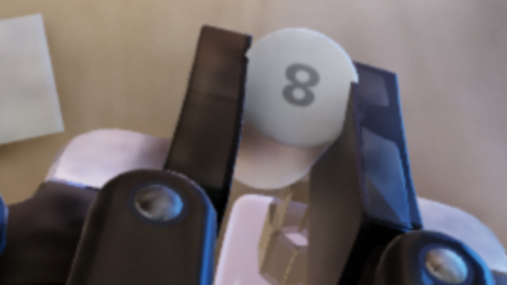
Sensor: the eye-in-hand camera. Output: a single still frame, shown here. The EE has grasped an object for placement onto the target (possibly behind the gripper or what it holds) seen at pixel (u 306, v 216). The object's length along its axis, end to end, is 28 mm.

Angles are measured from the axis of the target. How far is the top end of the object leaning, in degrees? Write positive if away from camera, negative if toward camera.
-8°
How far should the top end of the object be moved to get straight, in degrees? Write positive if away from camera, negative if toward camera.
+8°
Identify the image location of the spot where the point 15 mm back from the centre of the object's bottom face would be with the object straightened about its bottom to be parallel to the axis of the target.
[275, 94]
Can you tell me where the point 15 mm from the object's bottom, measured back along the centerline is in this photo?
[283, 110]
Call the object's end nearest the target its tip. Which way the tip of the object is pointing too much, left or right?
It points too much to the left.
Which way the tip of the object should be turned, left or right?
It should be turned to the right.
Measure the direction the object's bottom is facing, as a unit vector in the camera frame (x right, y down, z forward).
[-0.26, 0.36, 0.90]
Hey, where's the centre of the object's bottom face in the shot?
[266, 135]
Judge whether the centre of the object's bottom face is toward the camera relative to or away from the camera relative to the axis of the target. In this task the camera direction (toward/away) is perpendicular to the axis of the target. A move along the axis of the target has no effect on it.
away
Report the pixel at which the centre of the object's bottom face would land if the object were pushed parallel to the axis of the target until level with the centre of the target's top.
[261, 161]
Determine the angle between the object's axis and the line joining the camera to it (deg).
17°
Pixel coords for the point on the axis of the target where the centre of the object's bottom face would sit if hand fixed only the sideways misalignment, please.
[315, 194]
